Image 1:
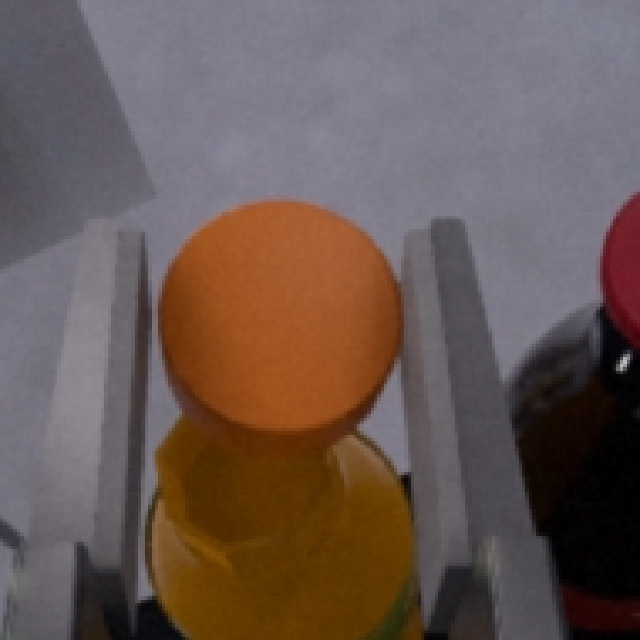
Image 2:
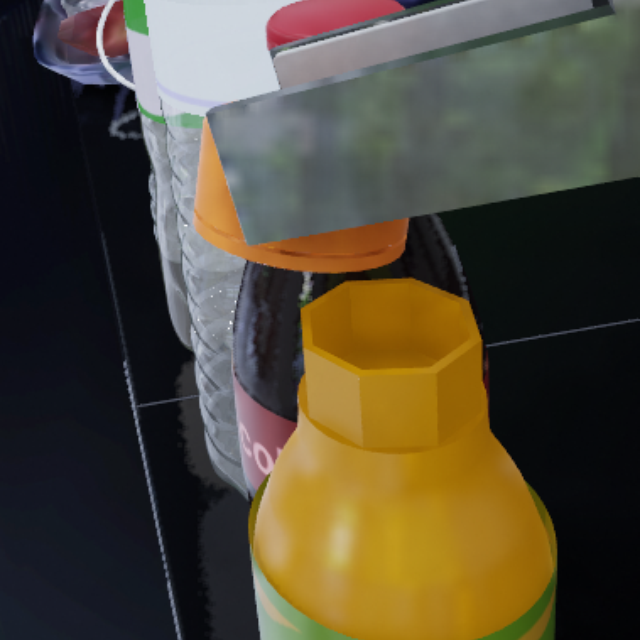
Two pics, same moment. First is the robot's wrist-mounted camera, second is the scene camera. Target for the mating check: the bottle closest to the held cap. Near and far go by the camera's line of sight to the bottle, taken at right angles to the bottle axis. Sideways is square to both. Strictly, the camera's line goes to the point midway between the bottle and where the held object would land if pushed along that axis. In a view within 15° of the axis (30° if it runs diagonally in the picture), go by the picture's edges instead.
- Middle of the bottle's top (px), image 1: (242, 466)
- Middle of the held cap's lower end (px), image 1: (276, 347)
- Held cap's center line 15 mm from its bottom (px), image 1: (280, 318)
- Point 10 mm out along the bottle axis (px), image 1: (230, 444)
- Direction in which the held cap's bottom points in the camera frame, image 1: [-0.04, 0.30, 0.95]
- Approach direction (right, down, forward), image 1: [0.13, 0.44, 0.89]
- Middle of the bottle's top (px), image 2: (387, 323)
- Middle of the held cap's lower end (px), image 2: (297, 232)
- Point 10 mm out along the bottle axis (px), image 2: (384, 265)
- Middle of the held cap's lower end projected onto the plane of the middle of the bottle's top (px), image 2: (302, 294)
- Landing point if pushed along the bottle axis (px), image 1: (286, 378)

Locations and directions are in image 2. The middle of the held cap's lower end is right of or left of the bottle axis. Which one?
Left

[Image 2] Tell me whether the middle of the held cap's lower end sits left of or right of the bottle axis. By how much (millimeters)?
Left, 12.5 mm

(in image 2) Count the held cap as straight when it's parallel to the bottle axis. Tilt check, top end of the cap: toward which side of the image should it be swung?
Left

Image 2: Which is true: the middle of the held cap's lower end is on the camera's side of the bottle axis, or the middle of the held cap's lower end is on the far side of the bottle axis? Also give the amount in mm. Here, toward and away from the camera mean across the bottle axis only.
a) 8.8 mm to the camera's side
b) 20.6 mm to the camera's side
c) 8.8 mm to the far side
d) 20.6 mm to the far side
c

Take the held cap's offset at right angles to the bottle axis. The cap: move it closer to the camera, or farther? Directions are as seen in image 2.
Closer

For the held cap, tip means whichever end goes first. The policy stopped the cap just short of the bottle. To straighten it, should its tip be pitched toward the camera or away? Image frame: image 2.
Its tip should be pitched away from the camera.

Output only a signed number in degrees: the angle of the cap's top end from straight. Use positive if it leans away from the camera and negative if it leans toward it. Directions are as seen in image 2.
8

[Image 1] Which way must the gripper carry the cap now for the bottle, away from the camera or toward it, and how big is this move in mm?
Toward the camera, 10.5 mm.

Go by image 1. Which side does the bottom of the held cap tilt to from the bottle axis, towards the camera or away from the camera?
Away
